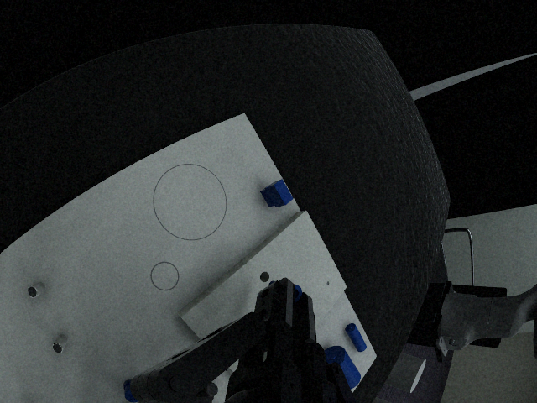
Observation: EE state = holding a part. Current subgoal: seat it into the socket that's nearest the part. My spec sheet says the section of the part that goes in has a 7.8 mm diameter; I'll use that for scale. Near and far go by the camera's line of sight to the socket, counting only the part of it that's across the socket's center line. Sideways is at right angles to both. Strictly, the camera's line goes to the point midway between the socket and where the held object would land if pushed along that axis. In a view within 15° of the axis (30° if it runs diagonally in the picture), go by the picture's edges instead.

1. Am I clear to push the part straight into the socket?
Not yet. Swing the part's tail end 5 degrees up in the image, pivoting on its leading end. Shift the part 5 mm up in the image and 8 mm away from the camera. Then slide it straight in.
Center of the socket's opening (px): (264, 277)
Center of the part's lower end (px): (272, 285)
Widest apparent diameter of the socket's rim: 10 px
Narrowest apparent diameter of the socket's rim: 9 px
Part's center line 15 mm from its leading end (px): (284, 290)
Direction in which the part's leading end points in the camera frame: [-0.52, 0.08, 0.85]
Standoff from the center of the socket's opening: 25 mm
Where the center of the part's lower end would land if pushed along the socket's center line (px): (255, 281)
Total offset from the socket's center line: 10 mm
